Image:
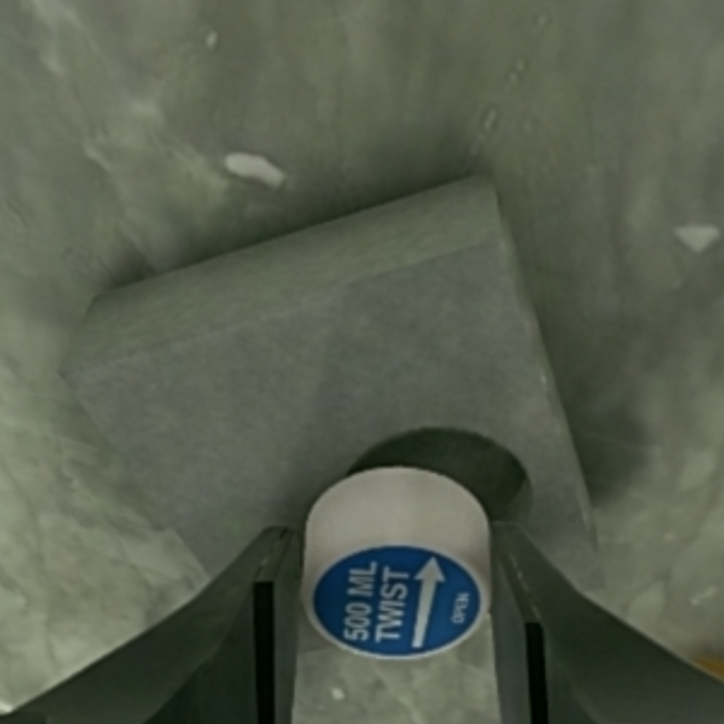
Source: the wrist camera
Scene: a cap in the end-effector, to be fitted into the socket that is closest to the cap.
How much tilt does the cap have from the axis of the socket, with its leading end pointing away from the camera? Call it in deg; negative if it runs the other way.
0

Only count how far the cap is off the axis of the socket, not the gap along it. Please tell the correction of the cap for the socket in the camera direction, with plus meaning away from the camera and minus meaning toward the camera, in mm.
-5.1 mm

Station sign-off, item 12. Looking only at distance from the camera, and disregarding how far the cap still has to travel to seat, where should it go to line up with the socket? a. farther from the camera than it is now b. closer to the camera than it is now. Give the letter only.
b

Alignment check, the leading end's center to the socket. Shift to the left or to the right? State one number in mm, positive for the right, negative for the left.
6.4

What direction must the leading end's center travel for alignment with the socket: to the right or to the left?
Right
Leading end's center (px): (397, 535)
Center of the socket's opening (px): (436, 502)
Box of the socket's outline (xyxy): [341, 427, 532, 567]
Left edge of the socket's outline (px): (340, 501)
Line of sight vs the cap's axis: 45°
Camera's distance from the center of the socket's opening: 15.1 cm
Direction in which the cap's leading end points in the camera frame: [-0.02, -0.68, 0.74]
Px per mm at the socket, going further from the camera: 4.5
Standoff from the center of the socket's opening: 2.6 mm
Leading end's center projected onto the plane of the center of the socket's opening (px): (398, 524)
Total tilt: 1°
